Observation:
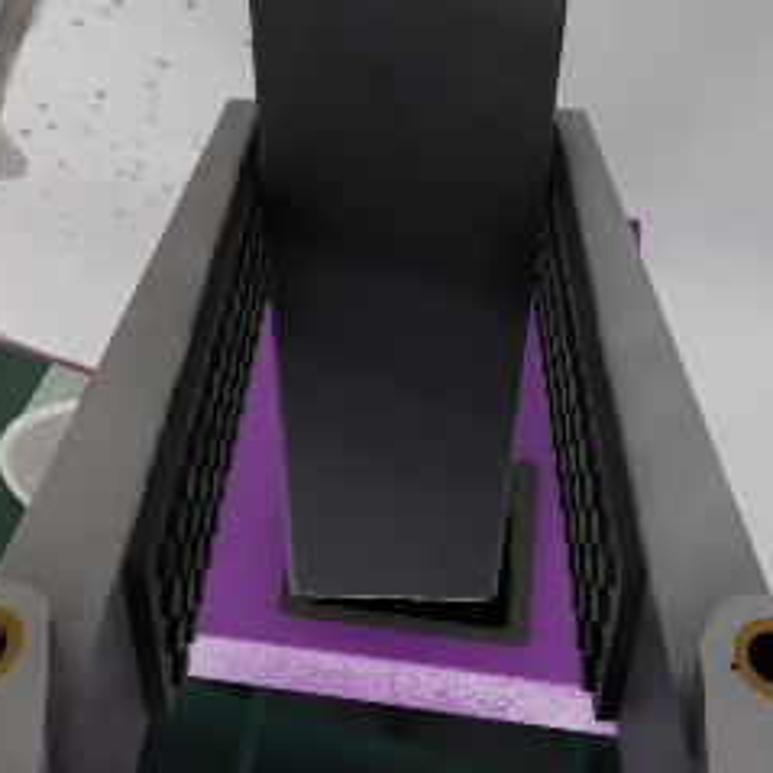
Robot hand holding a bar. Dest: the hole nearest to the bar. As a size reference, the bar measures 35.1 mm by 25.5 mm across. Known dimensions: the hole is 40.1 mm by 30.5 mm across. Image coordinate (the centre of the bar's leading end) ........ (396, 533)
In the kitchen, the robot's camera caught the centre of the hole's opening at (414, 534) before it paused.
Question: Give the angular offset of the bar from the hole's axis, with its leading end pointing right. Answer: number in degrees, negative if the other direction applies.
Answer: -1
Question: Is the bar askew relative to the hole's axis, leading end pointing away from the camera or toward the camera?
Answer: toward
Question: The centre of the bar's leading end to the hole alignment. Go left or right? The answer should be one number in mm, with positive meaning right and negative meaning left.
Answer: 3.4
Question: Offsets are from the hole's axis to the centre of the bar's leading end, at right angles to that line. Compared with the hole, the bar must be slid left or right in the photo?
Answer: Right
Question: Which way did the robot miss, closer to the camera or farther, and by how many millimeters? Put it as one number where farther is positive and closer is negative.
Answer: -7.0 mm
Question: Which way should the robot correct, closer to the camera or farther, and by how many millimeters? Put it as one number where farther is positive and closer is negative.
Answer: +7.0 mm
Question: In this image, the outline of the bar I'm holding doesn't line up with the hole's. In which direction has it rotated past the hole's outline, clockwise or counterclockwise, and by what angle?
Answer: Counterclockwise, 6°.
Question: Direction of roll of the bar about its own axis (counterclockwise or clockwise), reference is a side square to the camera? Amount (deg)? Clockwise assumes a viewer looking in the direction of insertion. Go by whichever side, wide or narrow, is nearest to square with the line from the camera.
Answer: clockwise, 1°
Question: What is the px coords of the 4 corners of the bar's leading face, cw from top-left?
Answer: (307, 469), (491, 476), (496, 604), (289, 597)
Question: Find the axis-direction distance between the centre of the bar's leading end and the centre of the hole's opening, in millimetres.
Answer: 18.2 mm
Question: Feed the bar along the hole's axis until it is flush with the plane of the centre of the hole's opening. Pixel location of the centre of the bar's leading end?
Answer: (397, 571)
